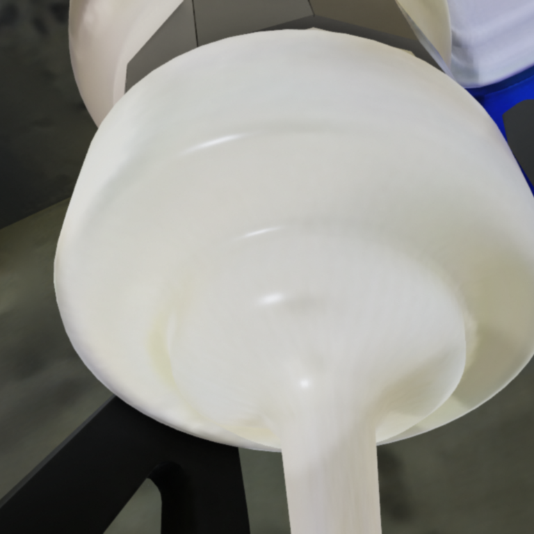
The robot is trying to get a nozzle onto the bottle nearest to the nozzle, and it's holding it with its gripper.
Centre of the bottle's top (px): [304, 192]
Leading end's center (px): [310, 234]
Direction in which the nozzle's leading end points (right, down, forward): [-0.09, -0.69, 0.72]
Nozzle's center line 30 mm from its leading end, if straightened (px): [366, 449]
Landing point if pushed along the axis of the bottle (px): [300, 192]

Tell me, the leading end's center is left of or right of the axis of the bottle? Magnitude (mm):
Left, 1 mm

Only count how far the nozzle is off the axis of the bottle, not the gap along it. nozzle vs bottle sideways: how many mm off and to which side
1 mm, left

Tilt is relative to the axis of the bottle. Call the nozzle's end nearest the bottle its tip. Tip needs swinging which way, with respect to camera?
Toward the camera.

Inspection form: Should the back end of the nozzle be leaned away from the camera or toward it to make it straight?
The back end should be leaned 7° away from the camera.

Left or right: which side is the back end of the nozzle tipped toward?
Left

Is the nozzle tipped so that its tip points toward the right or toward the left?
Its tip points toward the right.
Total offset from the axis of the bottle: 1 mm
